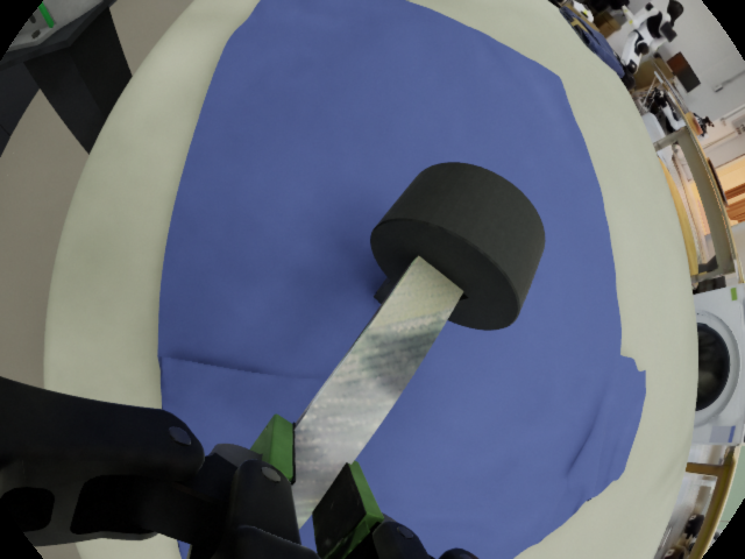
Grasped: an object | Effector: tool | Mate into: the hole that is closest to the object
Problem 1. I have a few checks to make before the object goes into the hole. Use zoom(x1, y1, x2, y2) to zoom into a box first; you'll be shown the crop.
zoom(250, 190, 550, 490)
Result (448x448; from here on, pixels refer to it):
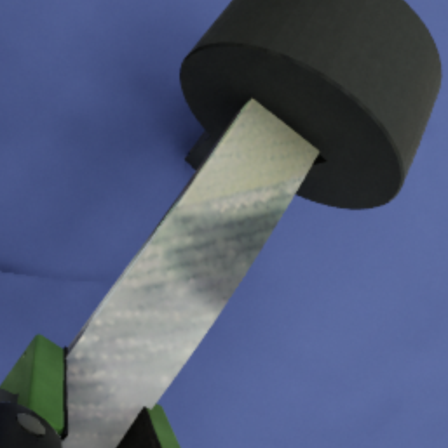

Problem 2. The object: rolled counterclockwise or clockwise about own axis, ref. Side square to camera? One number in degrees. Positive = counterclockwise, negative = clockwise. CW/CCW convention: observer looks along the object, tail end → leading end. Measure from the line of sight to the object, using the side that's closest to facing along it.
-12
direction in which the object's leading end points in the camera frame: [0.56, -0.76, 0.32]
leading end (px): (277,131)

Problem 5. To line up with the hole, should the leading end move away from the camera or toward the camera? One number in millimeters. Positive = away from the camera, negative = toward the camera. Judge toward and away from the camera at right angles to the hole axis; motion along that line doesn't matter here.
+3
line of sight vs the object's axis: 64°

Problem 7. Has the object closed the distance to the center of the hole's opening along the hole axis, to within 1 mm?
yes

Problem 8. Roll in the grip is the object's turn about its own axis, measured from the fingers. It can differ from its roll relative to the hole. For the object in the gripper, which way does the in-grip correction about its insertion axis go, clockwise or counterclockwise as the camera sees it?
clockwise

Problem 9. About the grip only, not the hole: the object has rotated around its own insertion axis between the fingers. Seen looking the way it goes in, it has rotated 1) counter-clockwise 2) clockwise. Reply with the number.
1
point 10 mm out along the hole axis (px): (265,168)
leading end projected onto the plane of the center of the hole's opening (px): (278,129)
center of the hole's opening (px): (283,139)

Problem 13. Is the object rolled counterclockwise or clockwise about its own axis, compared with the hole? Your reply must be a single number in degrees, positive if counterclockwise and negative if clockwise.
+6

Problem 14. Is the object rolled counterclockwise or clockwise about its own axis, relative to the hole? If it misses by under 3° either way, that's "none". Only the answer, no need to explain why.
counterclockwise

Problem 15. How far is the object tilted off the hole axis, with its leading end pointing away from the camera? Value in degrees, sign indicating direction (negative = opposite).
-1
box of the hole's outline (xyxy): [240, 105, 327, 168]

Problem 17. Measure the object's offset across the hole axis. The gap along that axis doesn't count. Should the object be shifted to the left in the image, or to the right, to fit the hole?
It should be shifted to the right.

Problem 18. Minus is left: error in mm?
-3 mm
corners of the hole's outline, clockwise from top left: (240,117), (263,105), (327,161), (300,168)
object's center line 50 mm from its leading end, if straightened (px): (169,295)
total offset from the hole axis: 4 mm
